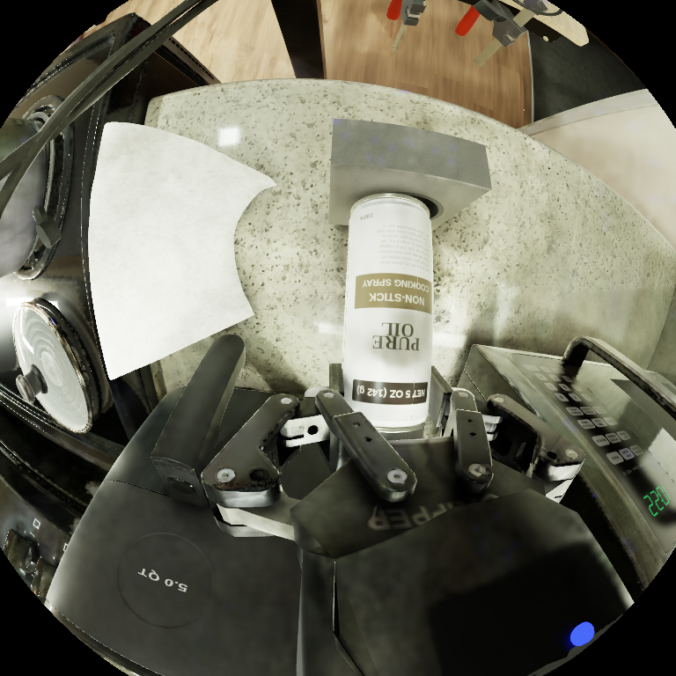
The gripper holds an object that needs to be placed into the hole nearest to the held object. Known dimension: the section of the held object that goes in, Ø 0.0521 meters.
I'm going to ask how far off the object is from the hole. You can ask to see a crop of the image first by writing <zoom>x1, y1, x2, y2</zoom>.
<zoom>150, 70, 550, 470</zoom>
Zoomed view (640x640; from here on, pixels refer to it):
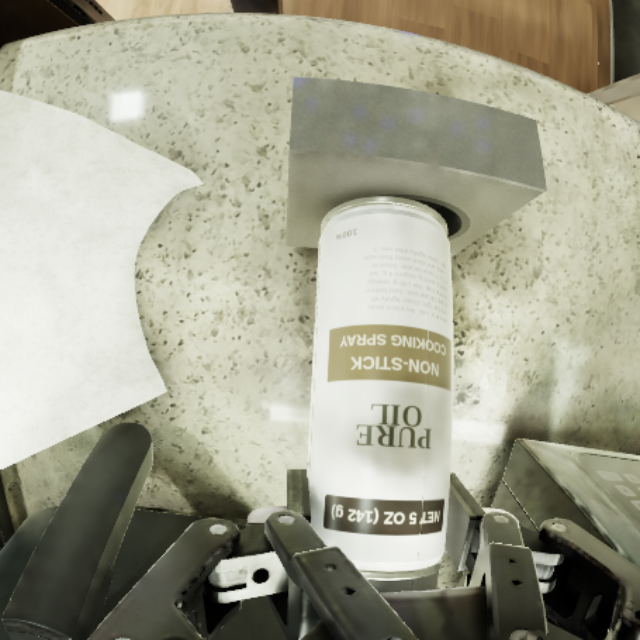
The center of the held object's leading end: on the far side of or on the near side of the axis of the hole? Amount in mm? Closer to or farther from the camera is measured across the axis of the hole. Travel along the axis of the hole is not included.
6.7 mm to the near side
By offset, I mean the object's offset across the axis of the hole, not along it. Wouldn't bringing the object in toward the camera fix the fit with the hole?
No
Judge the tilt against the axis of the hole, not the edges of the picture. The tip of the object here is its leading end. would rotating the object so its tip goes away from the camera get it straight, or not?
no
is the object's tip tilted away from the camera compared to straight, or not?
yes
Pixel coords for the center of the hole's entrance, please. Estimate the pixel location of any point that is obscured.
(399, 223)
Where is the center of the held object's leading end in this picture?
(384, 229)
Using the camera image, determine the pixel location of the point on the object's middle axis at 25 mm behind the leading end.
(384, 285)
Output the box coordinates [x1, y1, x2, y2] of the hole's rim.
[336, 198, 461, 243]
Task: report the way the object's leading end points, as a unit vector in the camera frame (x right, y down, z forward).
[0.06, -1.00, 0.05]
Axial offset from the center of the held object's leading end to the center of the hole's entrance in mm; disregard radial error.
5.6 mm
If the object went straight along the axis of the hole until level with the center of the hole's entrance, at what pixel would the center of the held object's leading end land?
(384, 217)
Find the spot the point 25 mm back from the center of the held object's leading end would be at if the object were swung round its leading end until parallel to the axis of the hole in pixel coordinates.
(383, 288)
